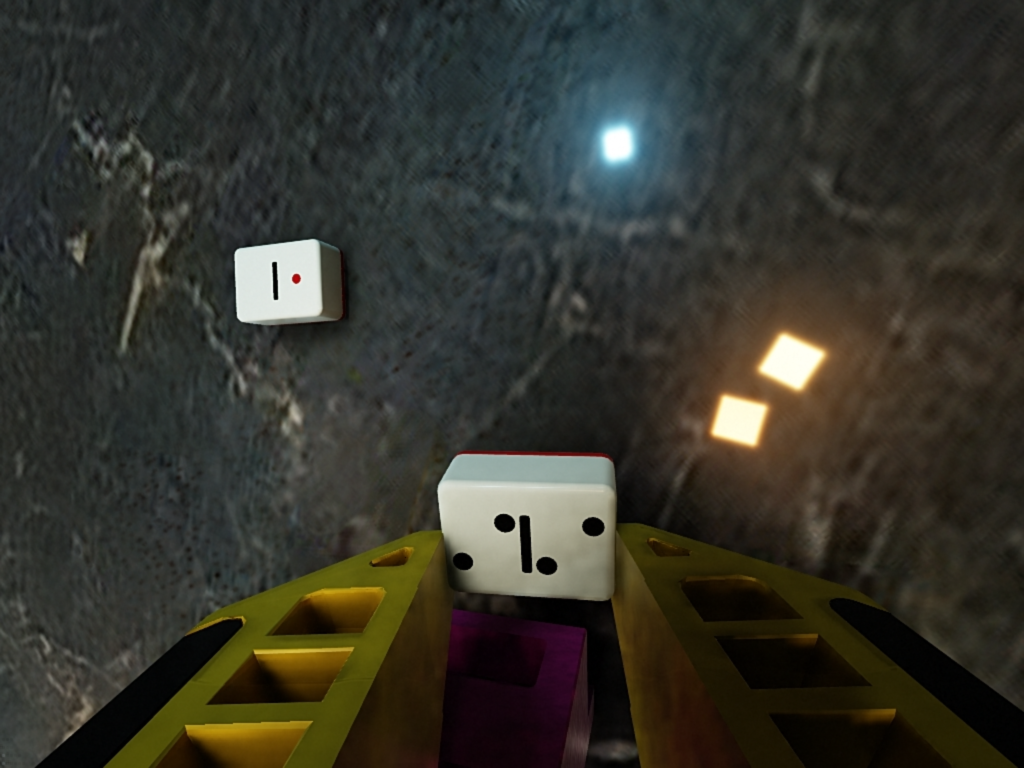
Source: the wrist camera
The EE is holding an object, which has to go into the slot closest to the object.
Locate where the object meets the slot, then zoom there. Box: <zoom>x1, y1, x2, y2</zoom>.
<zoom>240, 158, 850, 768</zoom>
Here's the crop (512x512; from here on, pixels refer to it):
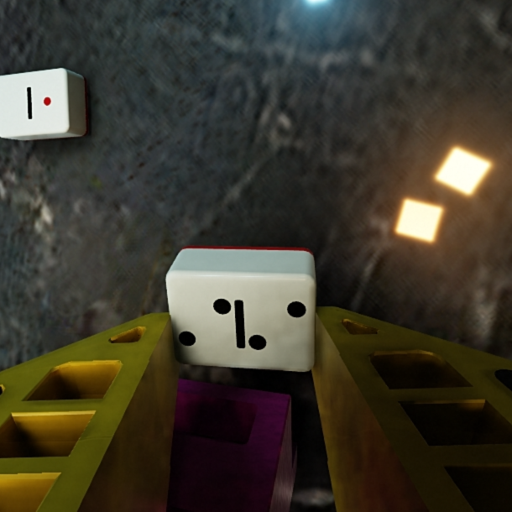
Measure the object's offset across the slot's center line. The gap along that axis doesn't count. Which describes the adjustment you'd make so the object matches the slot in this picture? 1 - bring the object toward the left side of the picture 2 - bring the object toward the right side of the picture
1
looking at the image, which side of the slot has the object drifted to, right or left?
right
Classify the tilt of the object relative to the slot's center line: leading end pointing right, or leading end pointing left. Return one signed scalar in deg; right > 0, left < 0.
+1
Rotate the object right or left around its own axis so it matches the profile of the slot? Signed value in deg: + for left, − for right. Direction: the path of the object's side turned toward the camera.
+6
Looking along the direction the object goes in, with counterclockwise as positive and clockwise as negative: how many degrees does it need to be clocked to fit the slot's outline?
-6°
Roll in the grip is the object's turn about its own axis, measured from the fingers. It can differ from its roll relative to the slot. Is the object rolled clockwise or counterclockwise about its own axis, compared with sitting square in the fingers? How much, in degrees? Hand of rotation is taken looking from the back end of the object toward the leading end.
8 deg clockwise
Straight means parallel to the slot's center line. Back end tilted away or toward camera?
toward
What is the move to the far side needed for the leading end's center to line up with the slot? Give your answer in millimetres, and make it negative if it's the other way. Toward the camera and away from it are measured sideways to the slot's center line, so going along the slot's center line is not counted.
+14
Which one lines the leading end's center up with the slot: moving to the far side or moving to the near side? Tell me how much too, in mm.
14 mm to the far side
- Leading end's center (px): (245, 349)
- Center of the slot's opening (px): (197, 414)
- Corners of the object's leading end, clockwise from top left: (188, 327), (312, 333), (314, 375), (173, 366)
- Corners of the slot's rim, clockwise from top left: (156, 388), (258, 404), (247, 445), (133, 424)
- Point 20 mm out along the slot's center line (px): (193, 346)
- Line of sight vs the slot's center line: 50 deg
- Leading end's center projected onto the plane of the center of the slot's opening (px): (250, 454)
